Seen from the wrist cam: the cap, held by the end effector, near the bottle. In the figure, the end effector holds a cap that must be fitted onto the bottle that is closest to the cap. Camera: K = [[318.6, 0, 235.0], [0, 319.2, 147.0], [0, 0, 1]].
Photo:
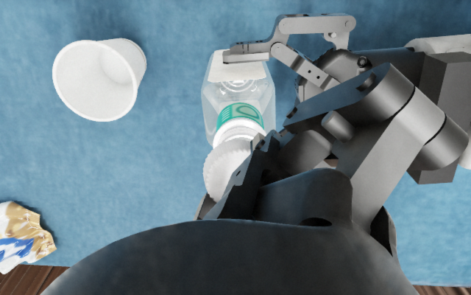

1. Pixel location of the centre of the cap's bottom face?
[235, 168]
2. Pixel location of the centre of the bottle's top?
[241, 156]
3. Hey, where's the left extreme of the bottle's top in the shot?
[217, 157]
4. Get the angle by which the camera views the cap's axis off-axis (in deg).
30
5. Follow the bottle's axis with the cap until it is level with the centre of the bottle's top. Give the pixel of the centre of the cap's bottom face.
[235, 149]
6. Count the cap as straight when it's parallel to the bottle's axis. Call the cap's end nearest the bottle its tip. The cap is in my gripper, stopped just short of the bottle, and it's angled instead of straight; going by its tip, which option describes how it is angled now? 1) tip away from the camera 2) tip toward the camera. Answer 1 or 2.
1
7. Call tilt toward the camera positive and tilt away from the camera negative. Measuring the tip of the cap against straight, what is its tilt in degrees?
-3°
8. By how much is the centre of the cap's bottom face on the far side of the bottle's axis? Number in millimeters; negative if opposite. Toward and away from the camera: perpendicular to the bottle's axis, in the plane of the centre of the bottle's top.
-4.9
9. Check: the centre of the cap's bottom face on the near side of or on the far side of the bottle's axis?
near side
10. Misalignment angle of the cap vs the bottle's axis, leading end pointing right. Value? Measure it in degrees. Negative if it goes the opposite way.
-11
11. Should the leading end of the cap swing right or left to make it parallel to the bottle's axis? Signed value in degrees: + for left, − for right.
-11
